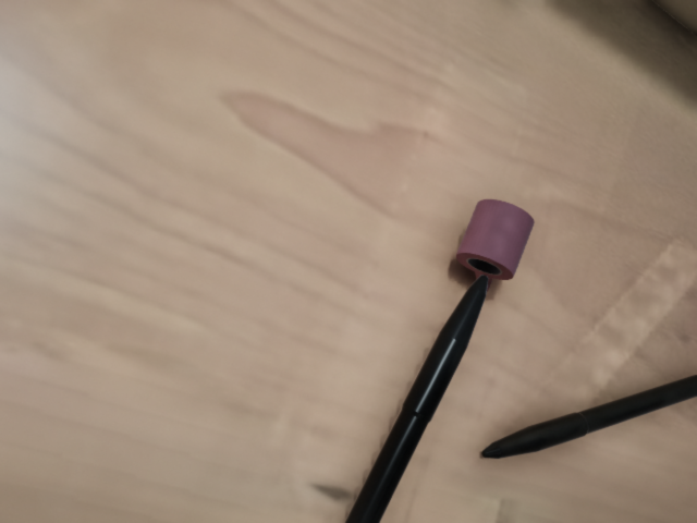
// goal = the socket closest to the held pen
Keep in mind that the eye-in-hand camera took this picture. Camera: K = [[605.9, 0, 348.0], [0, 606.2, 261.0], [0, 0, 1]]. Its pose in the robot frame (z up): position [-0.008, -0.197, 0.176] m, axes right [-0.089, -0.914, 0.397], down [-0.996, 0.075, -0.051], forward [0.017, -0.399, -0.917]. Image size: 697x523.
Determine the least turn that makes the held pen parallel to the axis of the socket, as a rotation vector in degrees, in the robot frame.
[2, 3, 3]

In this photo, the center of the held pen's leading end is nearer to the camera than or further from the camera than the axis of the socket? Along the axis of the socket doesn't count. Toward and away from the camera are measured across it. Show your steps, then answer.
Leading end at (485, 275), socket at (484, 266)
Gap along the axis ≈ 4.8 mm
Pushed straight in, it lands at (491, 260)
Its miss has a component of 8.8 px nearer to the camera
Scale that way ≈ 1.1 px/mm
Offset = 8.8 / 1.1 = 8.0 mm
Answer: nearer

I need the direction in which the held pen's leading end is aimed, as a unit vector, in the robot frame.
[0.82, -0.57, 0.06]

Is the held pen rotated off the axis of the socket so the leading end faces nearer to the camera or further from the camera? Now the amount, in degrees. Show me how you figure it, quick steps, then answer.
If it were straight, the held pen would be seen about 73° from end-on
It's seen about 75° from end-on
Its back end leans 75 - 73 = 2° further from the camera, so its leading end points nearer to the camera
Answer: nearer, 2°

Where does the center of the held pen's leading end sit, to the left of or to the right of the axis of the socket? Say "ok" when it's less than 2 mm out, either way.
ok

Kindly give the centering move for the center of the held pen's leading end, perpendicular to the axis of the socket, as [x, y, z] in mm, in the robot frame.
[-1.7, -2.8, -7.3]

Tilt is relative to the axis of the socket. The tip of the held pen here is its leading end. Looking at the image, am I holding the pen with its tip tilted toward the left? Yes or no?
No

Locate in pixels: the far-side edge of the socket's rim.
(482, 271)

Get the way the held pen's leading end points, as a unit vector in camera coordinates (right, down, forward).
[0.47, -0.86, 0.19]

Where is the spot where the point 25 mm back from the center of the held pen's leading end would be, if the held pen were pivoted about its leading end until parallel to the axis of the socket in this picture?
(451, 361)
